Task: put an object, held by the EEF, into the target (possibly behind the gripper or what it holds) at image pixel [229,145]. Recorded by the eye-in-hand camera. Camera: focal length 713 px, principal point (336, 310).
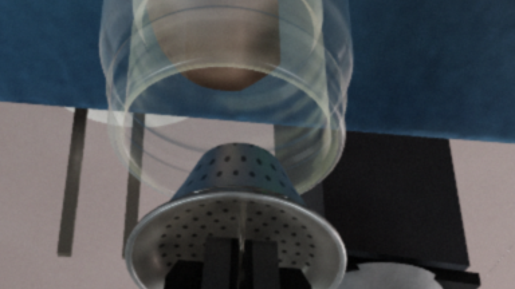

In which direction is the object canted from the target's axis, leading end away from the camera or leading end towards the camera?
away

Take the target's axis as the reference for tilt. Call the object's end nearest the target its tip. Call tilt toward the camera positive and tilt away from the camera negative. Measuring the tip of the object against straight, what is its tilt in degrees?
-7°

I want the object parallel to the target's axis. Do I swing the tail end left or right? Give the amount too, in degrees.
right, 1°

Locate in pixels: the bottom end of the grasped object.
(240, 174)

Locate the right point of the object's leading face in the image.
(285, 175)

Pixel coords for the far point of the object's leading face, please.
(239, 204)

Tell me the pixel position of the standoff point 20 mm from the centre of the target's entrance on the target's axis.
(229, 215)

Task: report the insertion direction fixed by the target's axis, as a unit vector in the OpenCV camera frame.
[-0.06, -0.90, 0.44]

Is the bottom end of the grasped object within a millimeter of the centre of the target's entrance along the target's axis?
no

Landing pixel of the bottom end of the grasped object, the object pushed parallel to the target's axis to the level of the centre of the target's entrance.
(239, 146)

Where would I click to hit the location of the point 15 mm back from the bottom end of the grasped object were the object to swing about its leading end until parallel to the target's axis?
(240, 228)

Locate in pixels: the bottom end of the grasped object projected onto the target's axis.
(229, 173)
